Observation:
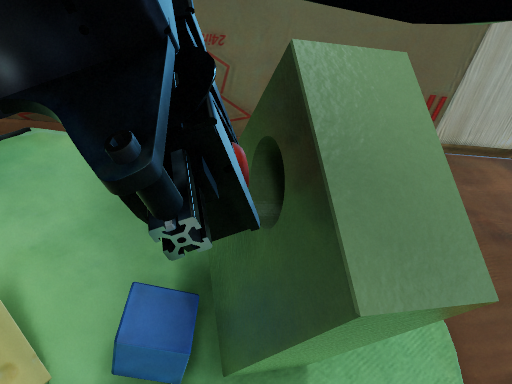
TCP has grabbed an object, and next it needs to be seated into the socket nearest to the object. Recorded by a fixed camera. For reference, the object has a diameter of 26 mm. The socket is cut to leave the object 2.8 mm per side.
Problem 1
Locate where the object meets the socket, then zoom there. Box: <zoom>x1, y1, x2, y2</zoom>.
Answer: <zoom>150, 40, 390, 280</zoom>
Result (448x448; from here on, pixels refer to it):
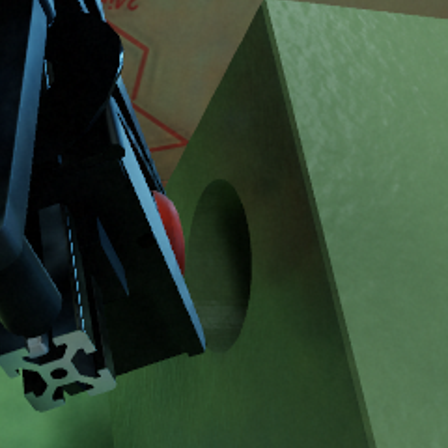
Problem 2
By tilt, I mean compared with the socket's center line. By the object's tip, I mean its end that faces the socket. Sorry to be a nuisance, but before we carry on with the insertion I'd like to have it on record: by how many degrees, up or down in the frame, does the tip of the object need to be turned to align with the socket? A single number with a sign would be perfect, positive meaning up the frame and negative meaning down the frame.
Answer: -8°
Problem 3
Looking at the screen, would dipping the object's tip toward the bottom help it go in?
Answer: Yes
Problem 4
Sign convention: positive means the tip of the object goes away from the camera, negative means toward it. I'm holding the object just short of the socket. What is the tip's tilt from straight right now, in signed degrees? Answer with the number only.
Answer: -11
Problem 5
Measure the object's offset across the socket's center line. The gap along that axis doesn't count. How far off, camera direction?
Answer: 8.6 mm too close to the camera.
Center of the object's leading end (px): [182, 241]
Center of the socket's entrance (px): [216, 266]
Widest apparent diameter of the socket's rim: 174 px
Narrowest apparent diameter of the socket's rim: 64 px
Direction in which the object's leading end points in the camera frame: [0.98, -0.14, 0.15]
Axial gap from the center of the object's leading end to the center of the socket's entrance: 9.7 mm
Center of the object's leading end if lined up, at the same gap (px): [165, 266]
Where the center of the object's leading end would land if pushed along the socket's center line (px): [234, 242]
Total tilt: 14 degrees
